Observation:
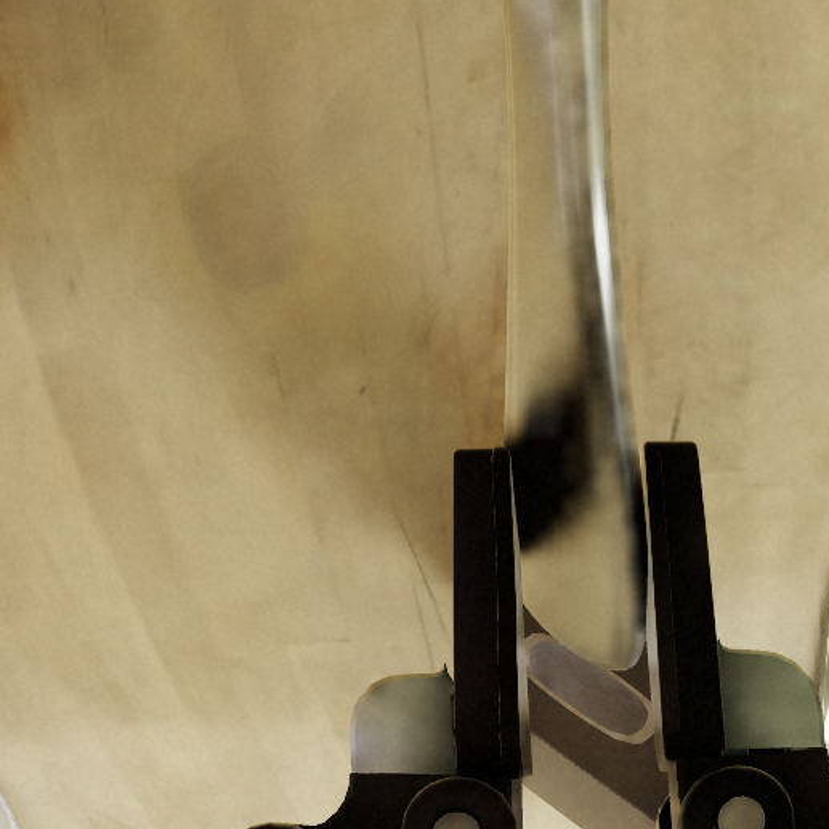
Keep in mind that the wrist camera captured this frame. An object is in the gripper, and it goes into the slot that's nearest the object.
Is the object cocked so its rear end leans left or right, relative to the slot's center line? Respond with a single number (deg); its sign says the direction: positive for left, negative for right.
-1

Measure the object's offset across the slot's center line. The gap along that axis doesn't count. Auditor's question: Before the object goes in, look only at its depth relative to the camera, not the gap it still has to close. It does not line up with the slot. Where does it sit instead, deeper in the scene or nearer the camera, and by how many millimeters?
Nearer the camera, 5.8 mm

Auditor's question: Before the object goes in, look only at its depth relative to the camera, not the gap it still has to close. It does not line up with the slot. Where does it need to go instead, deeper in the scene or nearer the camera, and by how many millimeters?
Deeper in the scene, 5.8 mm

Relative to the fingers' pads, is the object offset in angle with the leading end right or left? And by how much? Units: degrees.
2 deg right
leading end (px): (579, 643)
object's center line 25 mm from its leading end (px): (574, 556)
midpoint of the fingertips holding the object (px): (575, 477)
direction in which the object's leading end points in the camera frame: [0.02, 0.57, 0.82]
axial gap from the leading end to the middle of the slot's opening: 29.6 mm
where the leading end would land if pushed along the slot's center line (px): (587, 714)
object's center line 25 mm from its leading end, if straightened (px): (571, 557)
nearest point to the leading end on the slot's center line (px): (578, 612)
